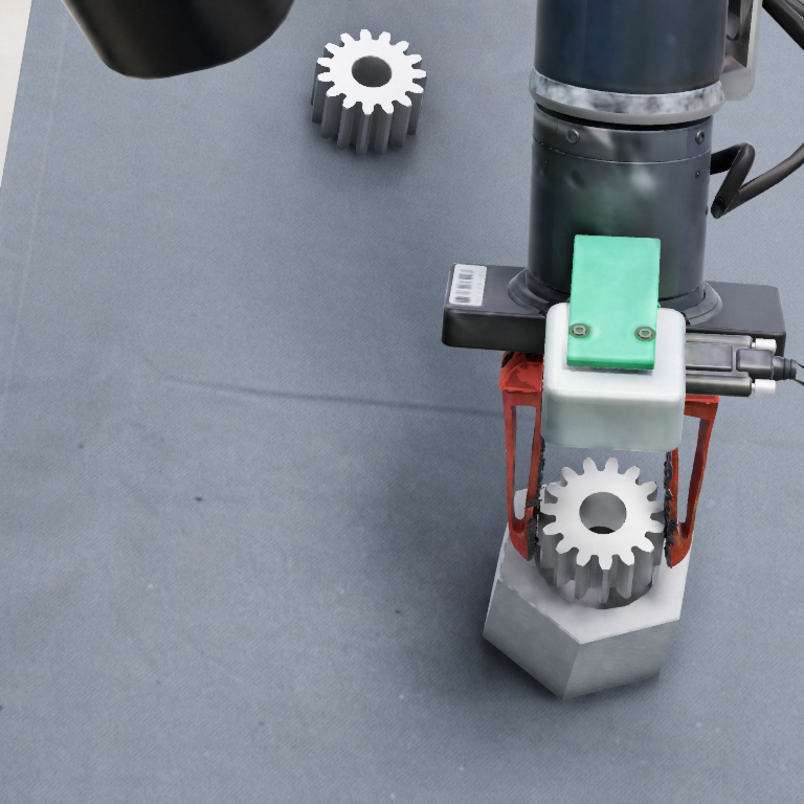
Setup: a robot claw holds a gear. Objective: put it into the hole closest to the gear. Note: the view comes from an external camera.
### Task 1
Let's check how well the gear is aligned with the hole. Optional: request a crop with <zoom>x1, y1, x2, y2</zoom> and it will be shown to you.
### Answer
<zoom>490, 460, 710, 680</zoom>
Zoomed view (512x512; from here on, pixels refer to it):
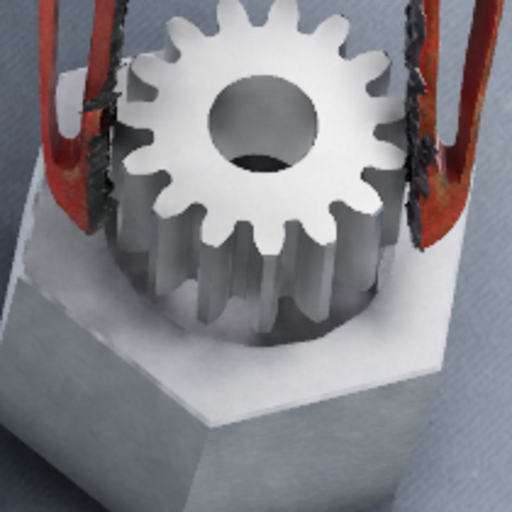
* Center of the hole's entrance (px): (249,218)
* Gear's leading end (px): (256,202)
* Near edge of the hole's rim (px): (211,339)
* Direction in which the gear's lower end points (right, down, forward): [0.02, 0.48, 0.88]
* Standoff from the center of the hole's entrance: 4.0 mm
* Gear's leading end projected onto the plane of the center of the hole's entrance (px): (251,216)
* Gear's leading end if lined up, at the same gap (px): (253,204)

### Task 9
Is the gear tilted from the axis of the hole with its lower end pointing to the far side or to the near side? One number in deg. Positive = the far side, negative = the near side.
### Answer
+7

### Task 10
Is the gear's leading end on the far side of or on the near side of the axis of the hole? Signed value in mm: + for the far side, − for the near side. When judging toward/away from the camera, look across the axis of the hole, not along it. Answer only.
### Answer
+0.5

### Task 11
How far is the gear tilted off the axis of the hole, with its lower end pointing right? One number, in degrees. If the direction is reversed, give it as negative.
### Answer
+5
